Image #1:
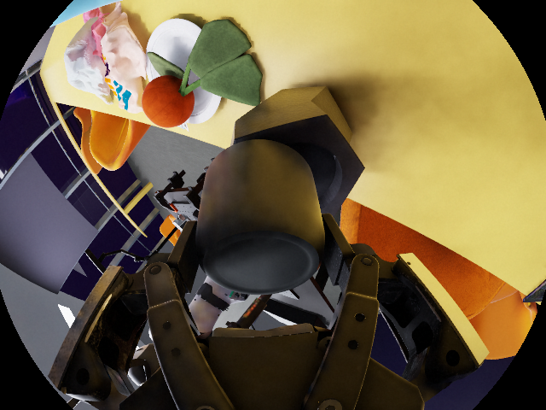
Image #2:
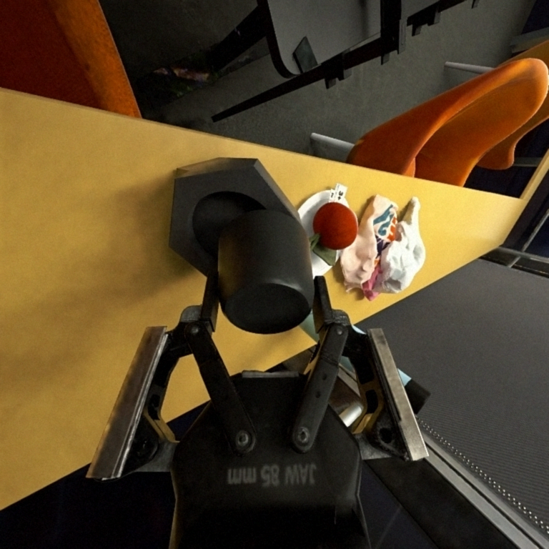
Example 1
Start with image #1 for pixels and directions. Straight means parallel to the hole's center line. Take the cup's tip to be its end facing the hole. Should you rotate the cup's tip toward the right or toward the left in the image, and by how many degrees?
Toward the left, 2°

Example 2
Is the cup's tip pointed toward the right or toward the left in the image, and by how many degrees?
Toward the right, 2°

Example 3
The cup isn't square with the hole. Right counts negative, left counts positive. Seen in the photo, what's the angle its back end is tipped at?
2°

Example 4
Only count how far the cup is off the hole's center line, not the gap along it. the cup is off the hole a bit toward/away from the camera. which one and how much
toward, 13 mm

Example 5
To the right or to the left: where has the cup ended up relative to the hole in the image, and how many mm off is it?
To the left, 27 mm

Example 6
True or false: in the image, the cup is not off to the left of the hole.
False

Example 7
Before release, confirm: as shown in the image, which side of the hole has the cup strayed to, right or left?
Left

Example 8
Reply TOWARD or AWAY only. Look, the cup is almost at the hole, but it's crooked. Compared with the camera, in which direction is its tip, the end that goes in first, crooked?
AWAY

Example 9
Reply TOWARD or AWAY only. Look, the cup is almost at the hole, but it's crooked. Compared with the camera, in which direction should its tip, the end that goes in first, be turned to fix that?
TOWARD

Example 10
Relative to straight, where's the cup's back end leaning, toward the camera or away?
It's leaning toward the camera.
